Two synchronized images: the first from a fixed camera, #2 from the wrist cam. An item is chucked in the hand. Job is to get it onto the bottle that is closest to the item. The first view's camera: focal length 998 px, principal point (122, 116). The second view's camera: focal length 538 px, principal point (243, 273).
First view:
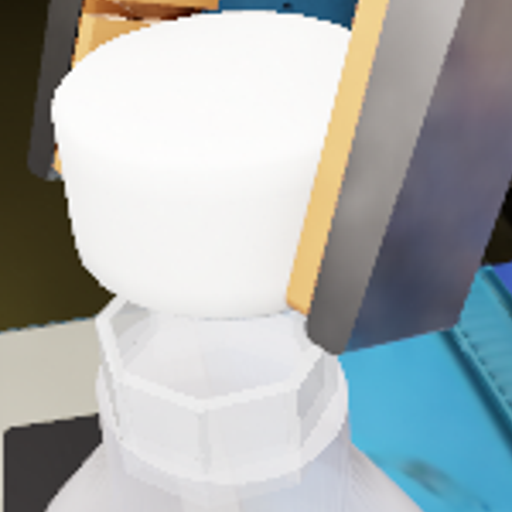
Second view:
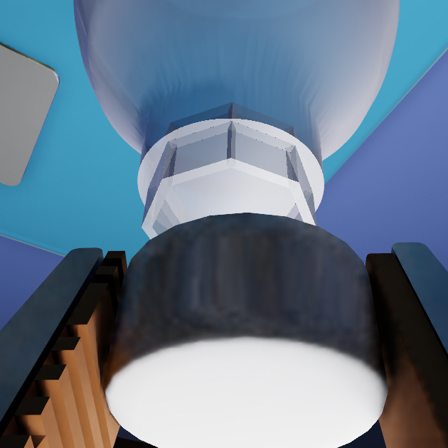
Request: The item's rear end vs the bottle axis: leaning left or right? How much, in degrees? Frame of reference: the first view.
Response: 1° left
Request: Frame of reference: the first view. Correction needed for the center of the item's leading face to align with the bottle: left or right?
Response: Left
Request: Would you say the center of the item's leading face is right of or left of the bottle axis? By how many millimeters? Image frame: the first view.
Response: 3 mm right
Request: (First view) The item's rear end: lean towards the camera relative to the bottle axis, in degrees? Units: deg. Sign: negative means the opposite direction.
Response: 0
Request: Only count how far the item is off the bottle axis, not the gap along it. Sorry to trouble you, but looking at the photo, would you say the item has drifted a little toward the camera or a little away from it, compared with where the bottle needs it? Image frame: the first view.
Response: toward
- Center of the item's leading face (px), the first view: (232, 224)
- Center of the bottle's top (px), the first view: (213, 322)
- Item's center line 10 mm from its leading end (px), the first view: (224, 133)
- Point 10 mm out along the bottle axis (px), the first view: (206, 242)
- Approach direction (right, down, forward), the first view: [0.12, 0.88, 0.46]
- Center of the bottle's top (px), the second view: (230, 229)
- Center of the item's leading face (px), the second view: (246, 293)
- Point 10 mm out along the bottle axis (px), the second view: (228, 285)
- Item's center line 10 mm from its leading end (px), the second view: (245, 364)
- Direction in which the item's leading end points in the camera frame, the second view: [0.01, -0.78, 0.63]
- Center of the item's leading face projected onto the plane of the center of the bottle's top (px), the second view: (246, 221)
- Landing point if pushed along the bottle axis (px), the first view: (240, 326)
